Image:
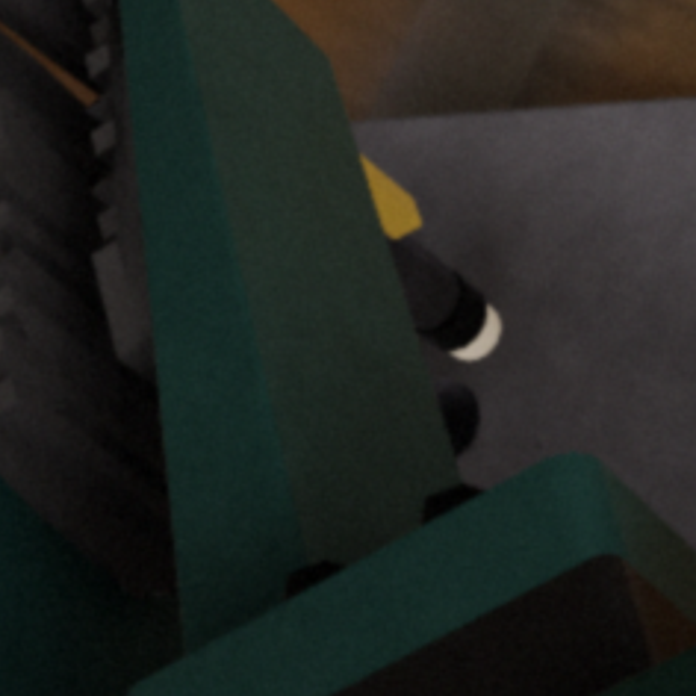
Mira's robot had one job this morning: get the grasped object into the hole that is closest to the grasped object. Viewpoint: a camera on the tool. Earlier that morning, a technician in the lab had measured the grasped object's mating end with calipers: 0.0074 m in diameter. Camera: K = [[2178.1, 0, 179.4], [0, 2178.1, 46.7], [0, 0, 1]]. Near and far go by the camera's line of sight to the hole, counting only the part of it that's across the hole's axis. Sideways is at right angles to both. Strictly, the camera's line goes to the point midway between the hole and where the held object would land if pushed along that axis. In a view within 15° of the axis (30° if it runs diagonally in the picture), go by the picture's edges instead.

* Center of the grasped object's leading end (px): [476, 334]
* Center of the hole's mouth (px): [439, 421]
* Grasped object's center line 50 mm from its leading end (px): [216, 130]
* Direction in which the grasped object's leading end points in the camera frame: [0.55, 0.45, 0.71]
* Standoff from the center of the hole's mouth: 0.09 cm
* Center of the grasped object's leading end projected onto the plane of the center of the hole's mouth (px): [480, 337]
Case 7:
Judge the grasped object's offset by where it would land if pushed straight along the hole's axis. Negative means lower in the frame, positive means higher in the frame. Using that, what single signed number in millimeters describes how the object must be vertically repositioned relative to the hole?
-9.4 mm
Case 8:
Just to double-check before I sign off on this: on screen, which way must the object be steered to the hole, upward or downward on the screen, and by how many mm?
Downward, 9.4 mm
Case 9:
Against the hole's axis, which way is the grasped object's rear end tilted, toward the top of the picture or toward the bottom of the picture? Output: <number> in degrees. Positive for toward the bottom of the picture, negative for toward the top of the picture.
-1
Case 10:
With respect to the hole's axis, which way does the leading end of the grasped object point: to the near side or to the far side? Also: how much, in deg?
Near side, 1°
